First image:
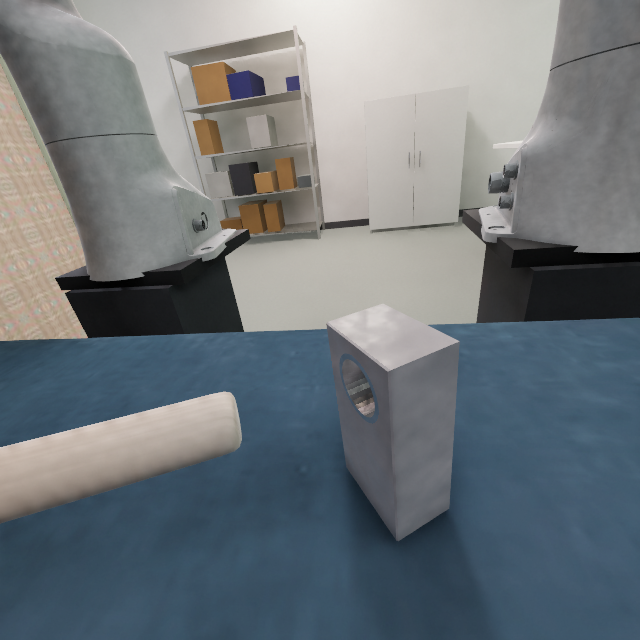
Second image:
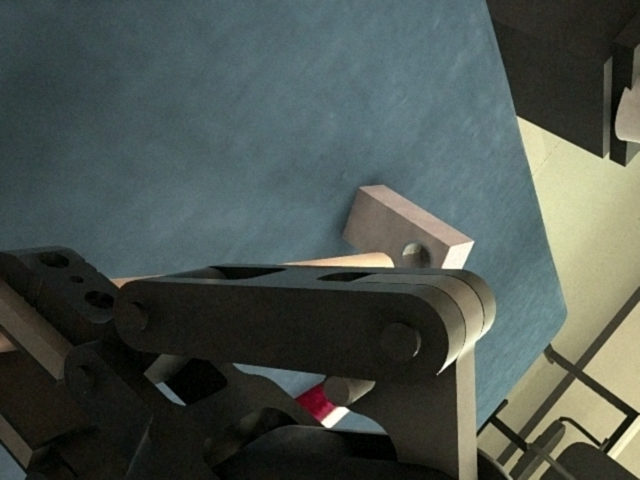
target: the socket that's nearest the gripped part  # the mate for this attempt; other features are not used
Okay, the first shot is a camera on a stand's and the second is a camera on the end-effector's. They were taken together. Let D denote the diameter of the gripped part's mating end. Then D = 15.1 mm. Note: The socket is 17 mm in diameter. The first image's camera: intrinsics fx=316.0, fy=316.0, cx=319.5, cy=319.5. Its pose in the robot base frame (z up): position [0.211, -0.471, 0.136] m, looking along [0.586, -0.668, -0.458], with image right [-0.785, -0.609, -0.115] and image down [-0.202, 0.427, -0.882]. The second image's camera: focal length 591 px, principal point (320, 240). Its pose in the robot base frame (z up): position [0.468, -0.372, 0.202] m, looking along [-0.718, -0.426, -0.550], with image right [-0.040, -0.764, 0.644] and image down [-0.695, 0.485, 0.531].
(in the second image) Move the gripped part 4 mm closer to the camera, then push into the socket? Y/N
No. That move goes the wrong way. Tilt the gripped part's tail end 3.7° down in the image and 8.0° farther from the camera, pivoting on its leading end. Move the gripped part 4 mm farther from the camera. Then slide it straight in.
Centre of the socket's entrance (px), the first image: (357, 388)
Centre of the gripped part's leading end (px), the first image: (238, 418)
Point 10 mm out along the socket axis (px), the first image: (325, 401)
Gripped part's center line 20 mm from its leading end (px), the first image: (150, 440)
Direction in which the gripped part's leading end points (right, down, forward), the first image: [0.95, -0.19, 0.24]
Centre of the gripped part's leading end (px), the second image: (381, 268)
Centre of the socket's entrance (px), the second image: (416, 259)
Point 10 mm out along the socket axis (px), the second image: (404, 262)
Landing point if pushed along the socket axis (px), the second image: (423, 257)
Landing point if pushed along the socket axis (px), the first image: (350, 373)
